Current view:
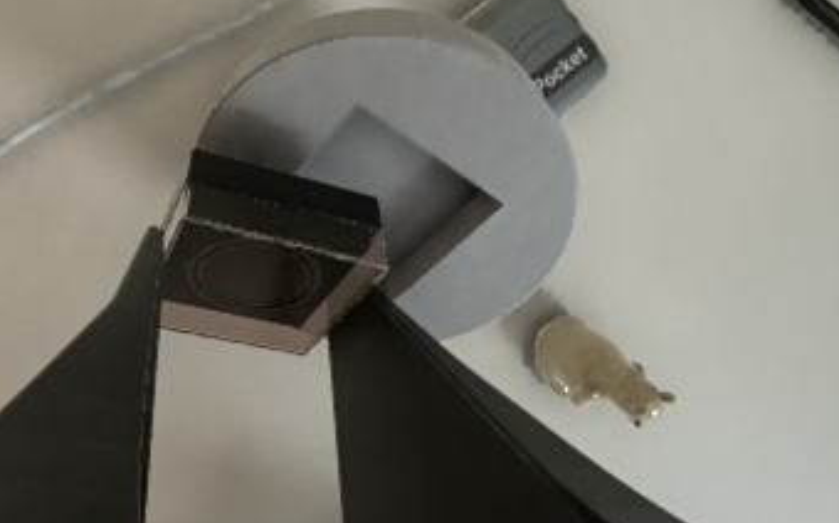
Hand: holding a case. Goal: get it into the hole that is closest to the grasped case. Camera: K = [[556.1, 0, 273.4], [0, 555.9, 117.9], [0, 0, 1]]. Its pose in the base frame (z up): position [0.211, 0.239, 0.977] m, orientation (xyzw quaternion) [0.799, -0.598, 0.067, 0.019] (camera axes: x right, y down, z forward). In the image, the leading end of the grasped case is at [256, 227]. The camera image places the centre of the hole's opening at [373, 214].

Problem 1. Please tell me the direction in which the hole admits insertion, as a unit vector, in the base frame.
[0.55, -0.10, -0.83]

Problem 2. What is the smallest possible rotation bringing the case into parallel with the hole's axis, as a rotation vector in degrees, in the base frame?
[-9, 12, -7]

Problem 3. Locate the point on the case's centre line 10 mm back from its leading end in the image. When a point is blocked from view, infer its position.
[254, 265]

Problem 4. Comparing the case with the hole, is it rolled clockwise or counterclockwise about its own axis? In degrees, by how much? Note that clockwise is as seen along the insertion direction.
12° counterclockwise

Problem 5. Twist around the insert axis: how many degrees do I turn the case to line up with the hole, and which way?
12°, clockwise

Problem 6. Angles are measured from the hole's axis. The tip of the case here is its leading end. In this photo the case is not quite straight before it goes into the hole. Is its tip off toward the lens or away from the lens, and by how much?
Toward the lens, 15°

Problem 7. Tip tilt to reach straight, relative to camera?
15° away from the camera.

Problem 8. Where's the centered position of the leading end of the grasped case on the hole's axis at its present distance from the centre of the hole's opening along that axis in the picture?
[374, 244]

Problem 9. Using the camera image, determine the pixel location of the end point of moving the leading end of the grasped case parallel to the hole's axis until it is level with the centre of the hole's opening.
[263, 198]

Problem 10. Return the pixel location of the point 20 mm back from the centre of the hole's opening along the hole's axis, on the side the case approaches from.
[375, 271]

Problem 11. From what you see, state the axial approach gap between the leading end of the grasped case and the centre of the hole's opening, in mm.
11.2

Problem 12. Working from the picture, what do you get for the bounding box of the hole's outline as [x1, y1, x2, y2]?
[252, 102, 506, 307]

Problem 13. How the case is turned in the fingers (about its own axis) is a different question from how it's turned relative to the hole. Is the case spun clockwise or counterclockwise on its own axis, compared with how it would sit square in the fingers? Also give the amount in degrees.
0°

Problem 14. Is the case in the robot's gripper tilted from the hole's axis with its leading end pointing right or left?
Left

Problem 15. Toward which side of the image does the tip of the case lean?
Left

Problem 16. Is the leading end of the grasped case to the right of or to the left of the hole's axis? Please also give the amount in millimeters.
27.1 mm left

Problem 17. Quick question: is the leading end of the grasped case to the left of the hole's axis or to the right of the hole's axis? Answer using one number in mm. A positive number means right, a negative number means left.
-27.1

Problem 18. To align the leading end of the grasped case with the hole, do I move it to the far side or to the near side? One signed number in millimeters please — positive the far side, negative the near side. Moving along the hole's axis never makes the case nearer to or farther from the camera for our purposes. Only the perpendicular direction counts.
0.3

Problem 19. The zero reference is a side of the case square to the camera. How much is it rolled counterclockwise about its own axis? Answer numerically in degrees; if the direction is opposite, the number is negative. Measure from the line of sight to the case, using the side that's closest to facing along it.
-18

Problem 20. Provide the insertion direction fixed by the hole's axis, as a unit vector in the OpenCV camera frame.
[0.14, -0.45, 0.88]
